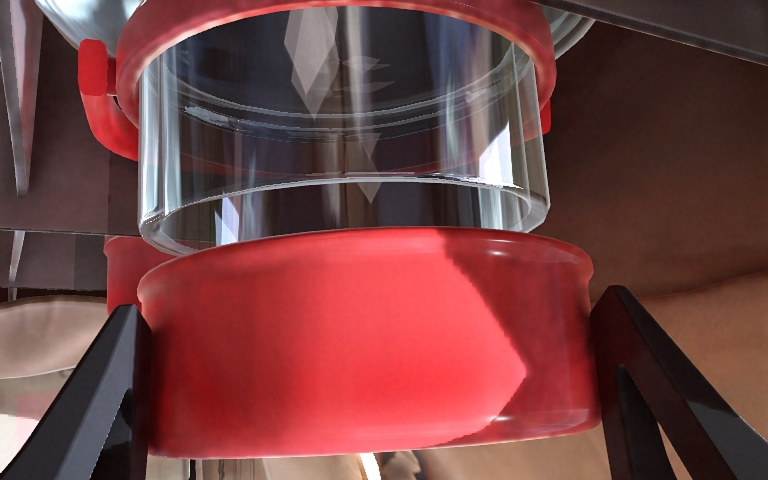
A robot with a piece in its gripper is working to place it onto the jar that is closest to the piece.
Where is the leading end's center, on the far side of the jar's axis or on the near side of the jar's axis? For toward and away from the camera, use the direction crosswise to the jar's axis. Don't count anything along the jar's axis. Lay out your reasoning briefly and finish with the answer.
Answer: Leading end at (368, 287), jar at (349, 236)
Gap along the axis ≈ 12.5 mm
Pushed straight on, it lands at (365, 239)
Its miss has a component of 3.8 px to the far side
Scale that way ≈ 0.76 px/mm
Offset = 3.8 / 0.76 = 5.0 mm
So: far side

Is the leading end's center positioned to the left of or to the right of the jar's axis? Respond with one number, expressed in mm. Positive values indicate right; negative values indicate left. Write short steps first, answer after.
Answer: Leading end at (368, 287), jar at (349, 236)
Gap along the axis ≈ 12.5 mm
Pushed straight on, it lands at (365, 239)
Its miss has a component of 16.1 px right
Scale that way ≈ 3.92 px/mm
Offset = 16.1 / 3.92 = 4.1 mm
So: +4.1

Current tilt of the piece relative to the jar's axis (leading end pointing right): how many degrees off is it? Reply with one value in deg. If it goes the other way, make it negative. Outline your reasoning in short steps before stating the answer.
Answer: Leading end at (368, 287)
30 mm back along its center line: (374, 408)
If it were straight, that would be at (375, 408)
The difference has a component of 0.9 px left
At about 4.08 px/mm, that's 0.9 / 4.08 = 0.2 mm
Its tail end leans asin(0.2 / 30) = 0° that way
So: 0

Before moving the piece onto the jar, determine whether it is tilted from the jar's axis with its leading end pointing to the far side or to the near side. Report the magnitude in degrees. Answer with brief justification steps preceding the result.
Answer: If it were straight, the piece would be seen about 83° from end-on
It's seen about 79° from end-on
Its tail end leans 83 - 79 = 4° to the near side, so its leading end points to the far side
So: far side, 4 degrees
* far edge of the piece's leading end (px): (367, 317)
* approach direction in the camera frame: [-0.06, -0.98, 0.19]
